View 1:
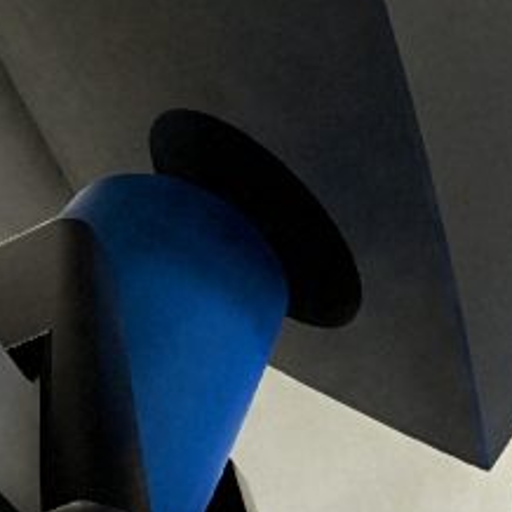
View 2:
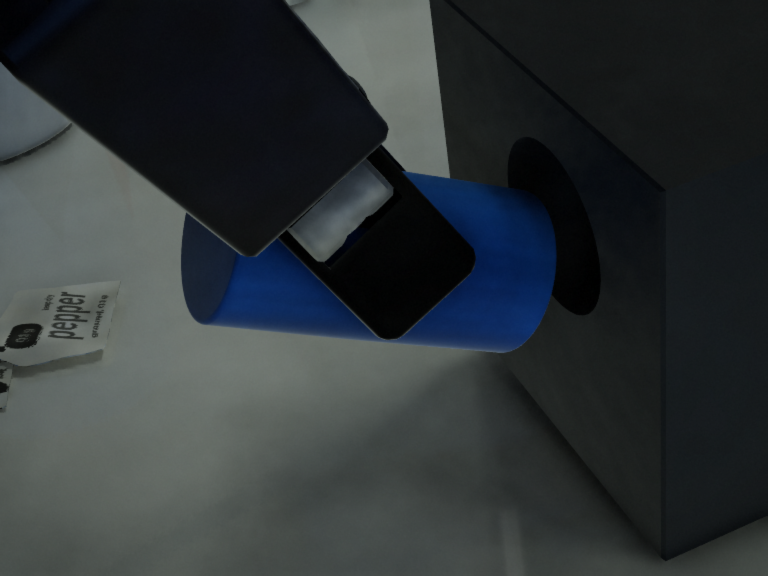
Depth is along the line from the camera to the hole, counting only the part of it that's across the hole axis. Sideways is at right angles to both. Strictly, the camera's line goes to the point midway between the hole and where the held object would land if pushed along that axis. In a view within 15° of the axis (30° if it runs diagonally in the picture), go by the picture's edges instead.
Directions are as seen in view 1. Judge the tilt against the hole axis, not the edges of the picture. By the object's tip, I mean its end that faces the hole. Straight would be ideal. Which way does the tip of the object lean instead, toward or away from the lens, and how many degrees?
Away from the lens, 25°

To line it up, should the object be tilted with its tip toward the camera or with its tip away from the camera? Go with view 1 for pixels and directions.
Tilt it 25° with its tip toward the camera.

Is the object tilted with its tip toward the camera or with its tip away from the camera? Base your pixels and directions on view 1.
It's tilted 25° with its tip away from the camera.

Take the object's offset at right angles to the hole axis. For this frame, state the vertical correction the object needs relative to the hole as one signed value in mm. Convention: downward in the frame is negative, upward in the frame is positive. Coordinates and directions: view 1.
-2.3 mm

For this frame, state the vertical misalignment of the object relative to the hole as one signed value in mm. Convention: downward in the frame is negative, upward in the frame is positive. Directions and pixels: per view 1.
+2.3 mm

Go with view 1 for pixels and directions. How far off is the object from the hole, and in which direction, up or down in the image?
2.3 mm up

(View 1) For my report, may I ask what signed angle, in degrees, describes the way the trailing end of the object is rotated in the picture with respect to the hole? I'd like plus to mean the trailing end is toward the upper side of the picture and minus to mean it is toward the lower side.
-13°

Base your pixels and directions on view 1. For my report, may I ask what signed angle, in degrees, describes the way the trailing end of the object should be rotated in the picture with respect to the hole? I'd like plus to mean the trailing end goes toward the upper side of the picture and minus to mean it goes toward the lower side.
+13°

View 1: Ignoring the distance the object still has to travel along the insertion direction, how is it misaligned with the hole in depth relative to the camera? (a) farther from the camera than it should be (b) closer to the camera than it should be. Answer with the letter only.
a

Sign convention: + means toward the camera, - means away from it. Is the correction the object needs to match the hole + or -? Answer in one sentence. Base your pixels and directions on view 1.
The correction is +.
